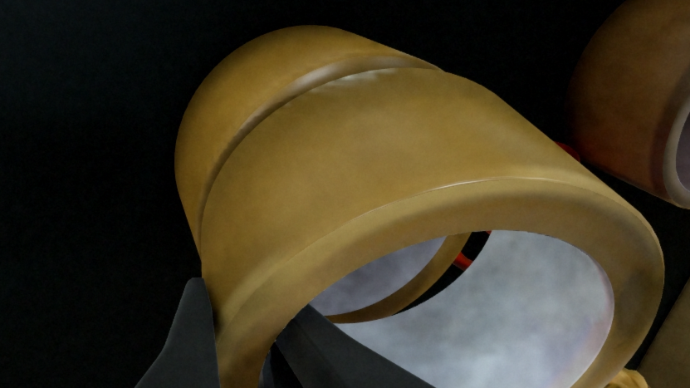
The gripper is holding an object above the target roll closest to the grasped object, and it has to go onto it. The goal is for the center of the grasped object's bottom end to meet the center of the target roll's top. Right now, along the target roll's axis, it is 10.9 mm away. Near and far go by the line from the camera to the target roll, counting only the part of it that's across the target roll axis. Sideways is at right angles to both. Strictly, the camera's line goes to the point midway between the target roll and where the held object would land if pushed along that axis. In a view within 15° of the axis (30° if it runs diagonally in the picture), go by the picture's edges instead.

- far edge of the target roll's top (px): (426, 293)
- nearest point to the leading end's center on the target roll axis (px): (372, 234)
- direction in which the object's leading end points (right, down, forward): [-0.15, -0.60, 0.79]
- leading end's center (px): (371, 233)

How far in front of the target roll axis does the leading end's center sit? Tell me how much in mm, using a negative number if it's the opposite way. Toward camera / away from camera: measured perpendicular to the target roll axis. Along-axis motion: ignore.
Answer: 0
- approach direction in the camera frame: [-0.32, -0.48, 0.82]

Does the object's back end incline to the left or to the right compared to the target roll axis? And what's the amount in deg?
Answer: 12° left

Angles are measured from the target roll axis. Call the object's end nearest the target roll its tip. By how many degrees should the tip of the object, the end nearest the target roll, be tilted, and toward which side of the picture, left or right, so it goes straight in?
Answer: 12° to the left
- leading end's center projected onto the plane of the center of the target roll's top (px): (355, 215)
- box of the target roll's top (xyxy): [197, 53, 491, 340]
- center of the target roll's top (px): (355, 216)
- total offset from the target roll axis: 1 mm
